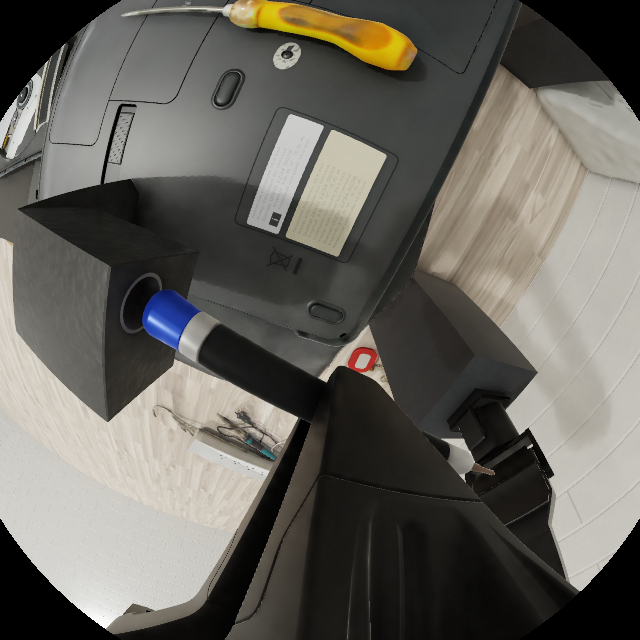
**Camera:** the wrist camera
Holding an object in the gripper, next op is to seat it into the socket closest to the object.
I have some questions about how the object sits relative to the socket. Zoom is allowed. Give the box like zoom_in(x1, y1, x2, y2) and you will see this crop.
zoom_in(60, 220, 300, 460)
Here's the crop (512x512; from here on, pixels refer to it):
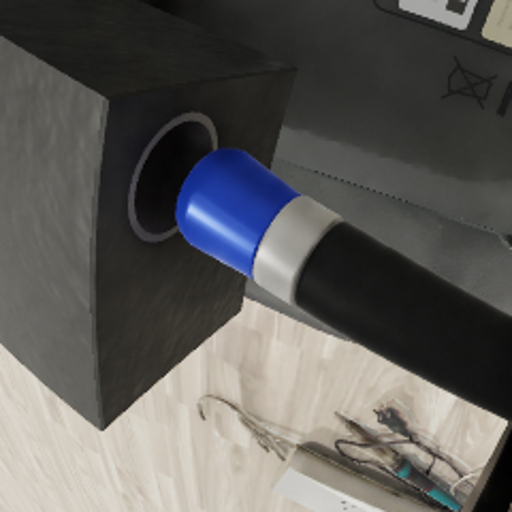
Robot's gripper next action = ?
Tilt the object's back end 4.4° toward the top of the picture and 3.0° nearer to the camera, pivoting on its leading end. Then guide it straight in.
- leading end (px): (202, 187)
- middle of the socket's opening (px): (175, 178)
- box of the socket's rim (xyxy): [134, 120, 212, 234]
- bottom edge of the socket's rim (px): (149, 233)
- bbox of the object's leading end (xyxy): [169, 142, 233, 232]
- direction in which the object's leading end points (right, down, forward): [-0.87, -0.48, -0.09]
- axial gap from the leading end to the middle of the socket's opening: 4.4 mm
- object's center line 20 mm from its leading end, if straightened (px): (351, 265)
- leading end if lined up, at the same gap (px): (202, 193)
